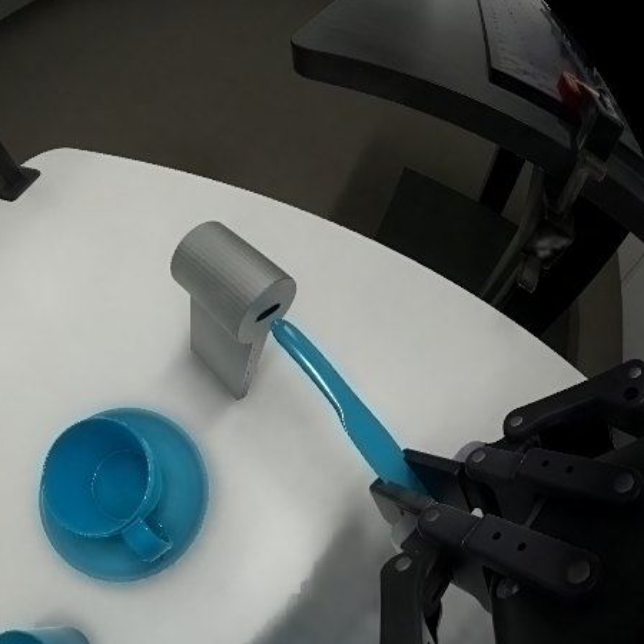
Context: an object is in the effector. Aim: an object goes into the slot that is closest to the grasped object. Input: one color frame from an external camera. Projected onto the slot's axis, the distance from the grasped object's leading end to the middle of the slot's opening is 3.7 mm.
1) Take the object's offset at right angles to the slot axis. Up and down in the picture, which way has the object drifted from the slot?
Down

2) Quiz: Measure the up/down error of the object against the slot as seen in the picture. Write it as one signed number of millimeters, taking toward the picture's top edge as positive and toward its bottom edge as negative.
-1.0 mm

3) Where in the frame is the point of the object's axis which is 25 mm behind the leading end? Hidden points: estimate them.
[313, 364]

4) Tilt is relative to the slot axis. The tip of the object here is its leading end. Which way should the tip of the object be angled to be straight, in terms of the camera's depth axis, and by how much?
Away from the camera, 5°

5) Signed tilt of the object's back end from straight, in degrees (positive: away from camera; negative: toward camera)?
+5°

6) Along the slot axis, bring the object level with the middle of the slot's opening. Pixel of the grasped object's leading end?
[267, 315]

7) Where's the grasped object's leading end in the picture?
[274, 320]

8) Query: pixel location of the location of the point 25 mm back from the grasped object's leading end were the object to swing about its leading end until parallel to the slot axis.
[315, 360]

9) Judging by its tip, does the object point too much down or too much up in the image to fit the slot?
up

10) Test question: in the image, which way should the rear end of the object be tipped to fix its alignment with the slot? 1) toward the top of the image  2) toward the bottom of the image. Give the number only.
1

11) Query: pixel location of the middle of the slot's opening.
[268, 312]
